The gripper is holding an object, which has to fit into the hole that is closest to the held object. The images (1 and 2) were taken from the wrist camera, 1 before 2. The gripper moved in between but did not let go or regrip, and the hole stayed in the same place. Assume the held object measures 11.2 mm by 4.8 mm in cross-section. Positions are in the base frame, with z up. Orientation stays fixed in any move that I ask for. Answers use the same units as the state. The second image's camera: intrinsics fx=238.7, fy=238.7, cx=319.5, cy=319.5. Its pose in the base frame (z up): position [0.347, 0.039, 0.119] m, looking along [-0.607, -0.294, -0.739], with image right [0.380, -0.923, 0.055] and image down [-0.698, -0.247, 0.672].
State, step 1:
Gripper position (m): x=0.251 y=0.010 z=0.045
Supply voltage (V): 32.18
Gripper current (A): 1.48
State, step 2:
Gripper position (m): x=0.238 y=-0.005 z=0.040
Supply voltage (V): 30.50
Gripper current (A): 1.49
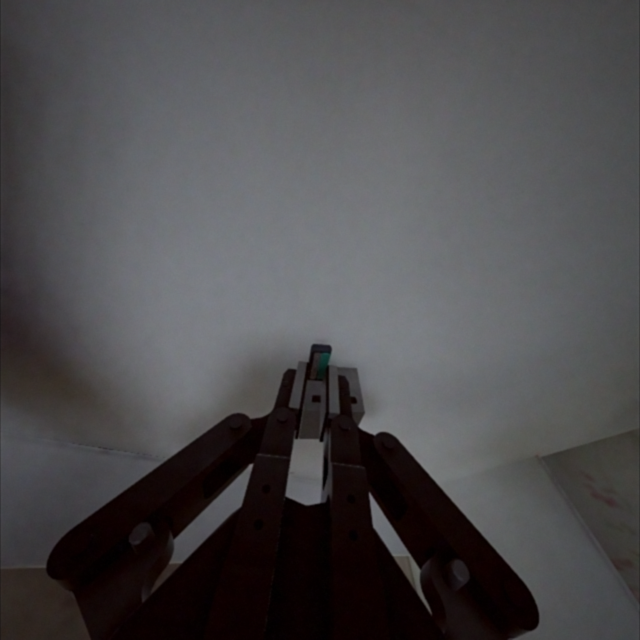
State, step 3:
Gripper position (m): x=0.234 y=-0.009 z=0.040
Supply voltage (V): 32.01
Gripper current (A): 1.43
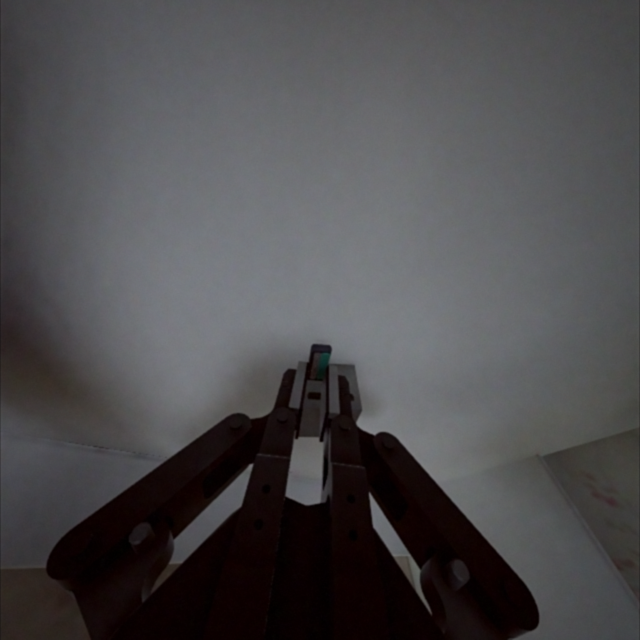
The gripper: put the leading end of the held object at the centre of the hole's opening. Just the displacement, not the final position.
x=-0.020 y=-0.008 z=0.001
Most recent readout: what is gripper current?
1.43 A
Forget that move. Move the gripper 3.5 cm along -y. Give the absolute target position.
x=0.234 y=-0.044 z=0.040
